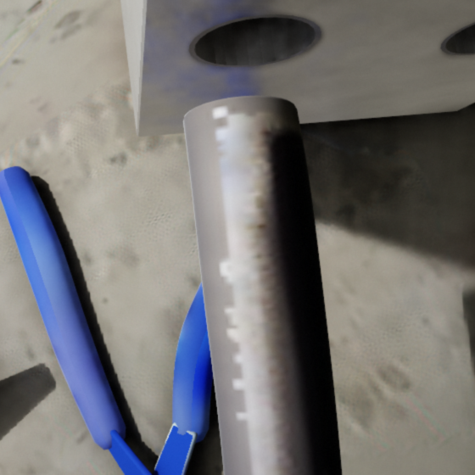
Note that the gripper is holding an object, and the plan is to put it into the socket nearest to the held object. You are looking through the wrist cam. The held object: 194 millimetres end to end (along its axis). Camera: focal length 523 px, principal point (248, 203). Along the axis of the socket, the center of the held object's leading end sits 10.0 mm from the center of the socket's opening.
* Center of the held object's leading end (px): (239, 111)
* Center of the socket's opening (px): (255, 44)
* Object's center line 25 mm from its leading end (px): (259, 265)
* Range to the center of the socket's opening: 8.7 cm
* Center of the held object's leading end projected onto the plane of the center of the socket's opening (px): (231, 51)
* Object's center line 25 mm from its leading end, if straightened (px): (261, 265)
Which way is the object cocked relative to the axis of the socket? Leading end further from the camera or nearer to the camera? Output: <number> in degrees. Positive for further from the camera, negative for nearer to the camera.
-1
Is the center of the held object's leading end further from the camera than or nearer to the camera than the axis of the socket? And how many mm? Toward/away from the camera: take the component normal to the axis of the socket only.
1.5 mm further
